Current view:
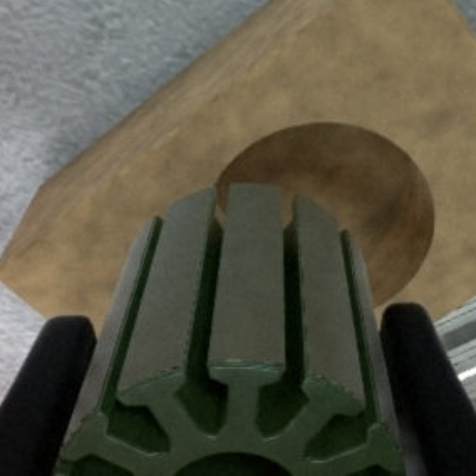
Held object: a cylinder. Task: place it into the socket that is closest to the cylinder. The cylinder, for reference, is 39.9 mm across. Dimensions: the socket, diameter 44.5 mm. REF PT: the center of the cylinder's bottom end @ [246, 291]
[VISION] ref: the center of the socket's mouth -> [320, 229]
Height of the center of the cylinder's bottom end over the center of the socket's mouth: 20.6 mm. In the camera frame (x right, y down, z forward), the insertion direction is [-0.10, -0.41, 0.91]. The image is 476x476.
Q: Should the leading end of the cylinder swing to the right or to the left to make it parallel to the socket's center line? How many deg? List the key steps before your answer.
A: Leading end at [246, 291]
30 mm back along its center line: [237, 425]
If it were straight, that would be at [244, 429]
The difference has a component of 6.5 px to the left
At about 7.89 px/mm, that's 6.5 / 7.89 = 0.8 mm
Its rear end leans asin(0.8 / 30) = 2° that way, so its leading end points to the right
Final answer: left, 2°

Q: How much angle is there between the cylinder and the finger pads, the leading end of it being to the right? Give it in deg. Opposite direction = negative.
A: 1

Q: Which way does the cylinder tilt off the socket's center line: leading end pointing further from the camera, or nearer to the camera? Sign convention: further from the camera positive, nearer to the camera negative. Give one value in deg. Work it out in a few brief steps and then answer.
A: If it were straight, the cylinder would be seen about 35° from end-on
It's seen about 34° from end-on
Its rear end leans 35 - 34 = 1° nearer to the camera, so its leading end points further from the camera
Final answer: 1

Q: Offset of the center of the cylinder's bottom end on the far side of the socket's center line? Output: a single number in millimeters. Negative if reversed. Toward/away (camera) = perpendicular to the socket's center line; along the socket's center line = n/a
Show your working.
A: Leading end at [246, 291], socket at [320, 229]
Gap along the axis ≈ 20.6 mm
Pushed straight in, it lands at [246, 226]
Its miss has a component of 9.1 px nearer to the camera
Scale that way ≈ 4.53 px/mm
Offset = 9.1 / 4.53 = 2.0 mm
Final answer: -2.0
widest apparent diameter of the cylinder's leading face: 245 px
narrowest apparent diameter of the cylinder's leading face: 205 px
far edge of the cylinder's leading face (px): [256, 387]
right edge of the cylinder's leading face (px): [367, 281]
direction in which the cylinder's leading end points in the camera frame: [-0.07, -0.39, 0.92]
